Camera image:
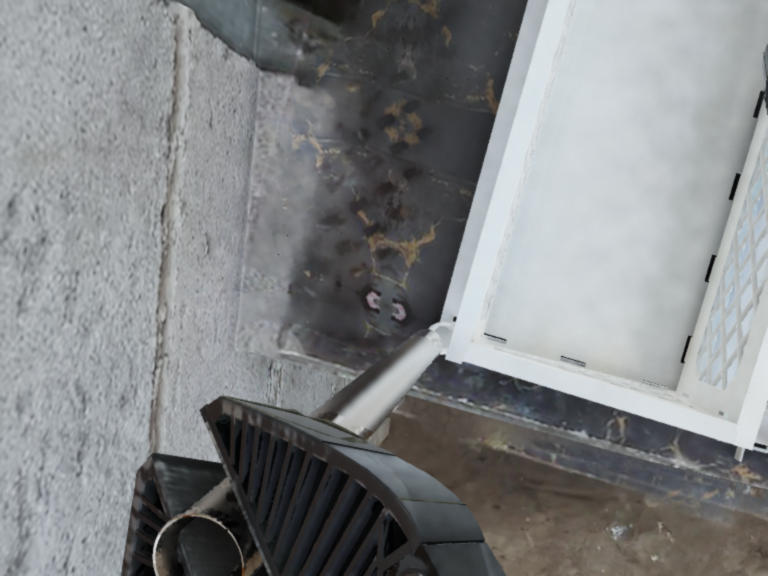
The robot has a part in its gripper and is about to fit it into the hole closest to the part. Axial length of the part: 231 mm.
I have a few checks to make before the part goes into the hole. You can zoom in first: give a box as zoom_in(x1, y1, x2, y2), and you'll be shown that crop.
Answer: zoom_in(380, 280, 480, 380)
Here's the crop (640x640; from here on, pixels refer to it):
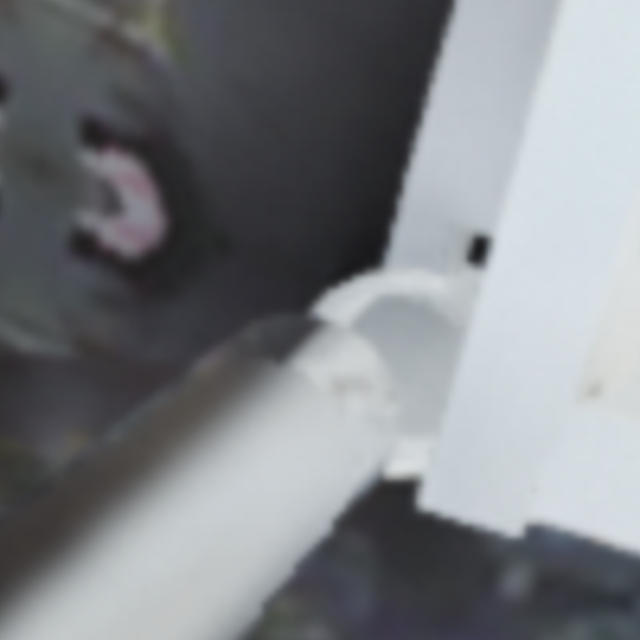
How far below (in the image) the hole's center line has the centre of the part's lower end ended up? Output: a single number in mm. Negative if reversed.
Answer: -2
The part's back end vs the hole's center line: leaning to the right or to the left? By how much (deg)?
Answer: left, 2°
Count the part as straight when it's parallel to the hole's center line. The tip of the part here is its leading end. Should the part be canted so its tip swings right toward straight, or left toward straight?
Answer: Left
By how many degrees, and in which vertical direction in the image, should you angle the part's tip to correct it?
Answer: 5° down
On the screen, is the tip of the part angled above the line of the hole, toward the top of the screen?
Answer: Yes
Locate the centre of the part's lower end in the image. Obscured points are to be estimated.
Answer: [297, 415]
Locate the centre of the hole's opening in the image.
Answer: [392, 374]
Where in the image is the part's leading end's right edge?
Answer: [399, 417]
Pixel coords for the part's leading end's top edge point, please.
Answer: [295, 313]
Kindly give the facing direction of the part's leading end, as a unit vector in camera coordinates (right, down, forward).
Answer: [0.21, -0.06, 0.98]
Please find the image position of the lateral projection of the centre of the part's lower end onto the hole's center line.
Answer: [262, 441]
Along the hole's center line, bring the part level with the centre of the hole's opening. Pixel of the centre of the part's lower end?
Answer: [419, 355]
